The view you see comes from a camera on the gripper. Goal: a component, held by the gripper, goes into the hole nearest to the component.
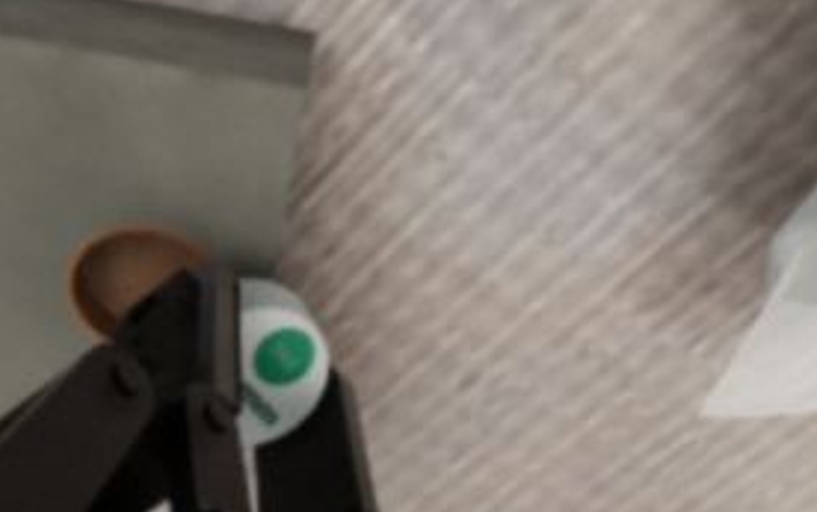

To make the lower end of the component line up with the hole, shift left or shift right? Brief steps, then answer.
Leading end at (240, 346), hole at (146, 293)
Gap along the axis ≈ 6.9 mm
Pushed straight in, it lands at (244, 324)
Its miss has a component of 102.4 px right
Scale that way ≈ 4.72 px/mm
Offset = 102.4 / 4.72 = 21.7 mm
So: Left

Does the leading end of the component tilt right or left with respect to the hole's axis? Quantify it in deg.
Left, 17°

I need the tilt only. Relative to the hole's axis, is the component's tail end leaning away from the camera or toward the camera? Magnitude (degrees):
Toward, 15°

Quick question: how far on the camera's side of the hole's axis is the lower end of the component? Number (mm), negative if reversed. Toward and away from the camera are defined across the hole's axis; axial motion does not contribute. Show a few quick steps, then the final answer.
Leading end at (240, 346), hole at (146, 293)
Gap along the axis ≈ 6.9 mm
Pushed straight in, it lands at (244, 324)
Its miss has a component of 7.0 px away from the camera
Scale that way ≈ 3.76 px/mm
Offset = 7.0 / 3.76 = 1.9 mm
So: -1.9

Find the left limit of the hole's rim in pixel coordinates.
(72, 275)

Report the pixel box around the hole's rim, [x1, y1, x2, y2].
[72, 230, 221, 352]

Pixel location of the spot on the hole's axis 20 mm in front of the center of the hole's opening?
(123, 358)

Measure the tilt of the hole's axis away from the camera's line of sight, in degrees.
40°

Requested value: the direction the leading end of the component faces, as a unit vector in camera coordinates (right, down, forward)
[-0.32, -0.25, 0.92]

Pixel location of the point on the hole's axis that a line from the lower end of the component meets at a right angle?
(139, 314)
